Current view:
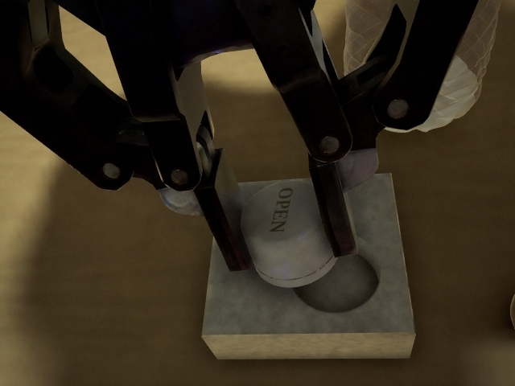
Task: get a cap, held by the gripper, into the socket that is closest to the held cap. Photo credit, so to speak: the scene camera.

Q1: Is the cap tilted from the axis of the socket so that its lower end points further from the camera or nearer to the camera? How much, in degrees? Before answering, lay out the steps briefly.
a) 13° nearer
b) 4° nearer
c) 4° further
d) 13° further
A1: If it were straight, the cap would be seen about 30° from end-on
It's seen about 43° from end-on
Its rear end leans 43 - 30 = 13° further from the camera, so its lower end points nearer to the camera
=> a

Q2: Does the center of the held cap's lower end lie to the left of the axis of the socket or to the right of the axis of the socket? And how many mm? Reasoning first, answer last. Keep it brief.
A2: Lower end at (296,251), socket at (333,269)
Gap along the axis ≈ 4.0 mm
Pushed straight in, it lands at (297,256)
Its miss has a component of 34.1 px to the left
Scale that way ≈ 2.83 px/mm
Offset = 34.1 / 2.83 = 12.0 mm
=> 12.0 mm left

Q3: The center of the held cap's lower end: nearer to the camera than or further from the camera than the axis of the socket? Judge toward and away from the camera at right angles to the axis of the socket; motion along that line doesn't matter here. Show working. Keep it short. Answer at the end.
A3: Lower end at (296,251), socket at (333,269)
Gap along the axis ≈ 4.0 mm
Pushed straight in, it lands at (297,256)
Its miss has a component of 16.9 px further from the camera
Scale that way ≈ 2.51 px/mm
Offset = 16.9 / 2.51 = 6.7 mm
=> further

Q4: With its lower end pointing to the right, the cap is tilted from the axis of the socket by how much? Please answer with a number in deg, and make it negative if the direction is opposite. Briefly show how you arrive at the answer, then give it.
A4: Lower end at (296,251)
20 mm back along its center line: (282,212)
If it were straight, that would be at (290,220)
The difference has a component of 7.4 px to the left
At about 3.08 px/mm, that's 7.4 / 3.08 = 2.4 mm
Its rear end leans asin(2.4 / 20) = 7° that way, so its lower end points to the right
=> 7
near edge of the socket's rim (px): (340,312)
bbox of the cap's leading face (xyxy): [254, 219, 340, 287]
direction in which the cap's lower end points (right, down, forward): [0.28, 0.72, 0.63]
